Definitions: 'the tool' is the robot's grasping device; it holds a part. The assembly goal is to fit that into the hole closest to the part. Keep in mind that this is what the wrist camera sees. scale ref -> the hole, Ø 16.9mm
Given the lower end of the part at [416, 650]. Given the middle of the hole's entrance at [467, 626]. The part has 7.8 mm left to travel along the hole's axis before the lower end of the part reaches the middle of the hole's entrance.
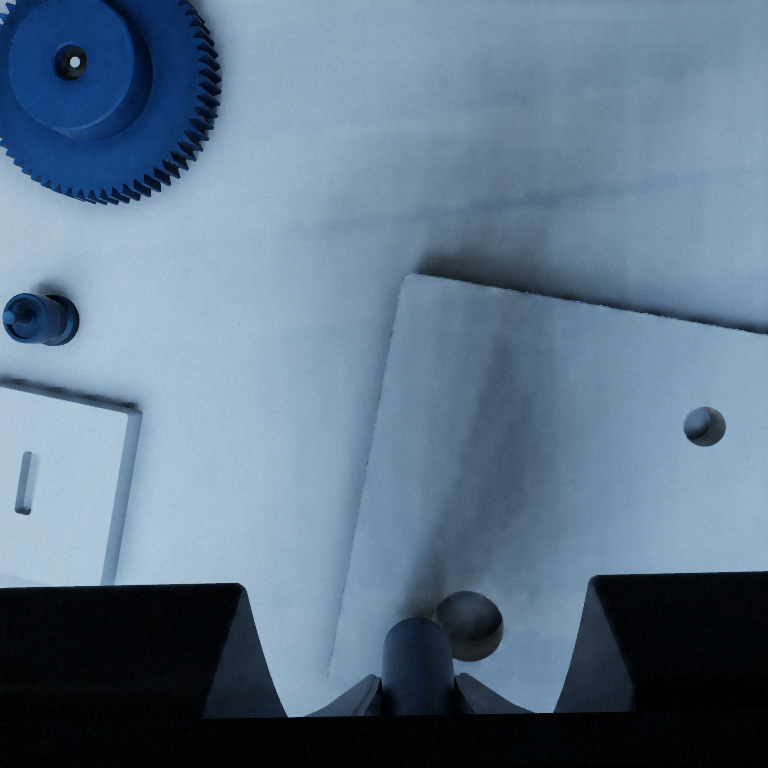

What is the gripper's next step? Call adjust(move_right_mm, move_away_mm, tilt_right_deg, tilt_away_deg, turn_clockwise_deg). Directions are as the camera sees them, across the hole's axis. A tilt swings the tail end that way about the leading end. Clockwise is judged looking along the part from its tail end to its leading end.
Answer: adjust(10.5, -5.7, -7, 1, 0)
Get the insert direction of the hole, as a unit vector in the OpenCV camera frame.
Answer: [0.15, -0.04, 0.99]
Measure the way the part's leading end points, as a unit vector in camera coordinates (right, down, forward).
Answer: [0.03, -0.05, 1.00]
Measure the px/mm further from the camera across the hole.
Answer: 4.1
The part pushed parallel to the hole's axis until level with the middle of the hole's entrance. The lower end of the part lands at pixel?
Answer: [420, 638]
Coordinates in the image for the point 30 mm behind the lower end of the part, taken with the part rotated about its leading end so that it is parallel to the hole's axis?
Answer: [400, 707]
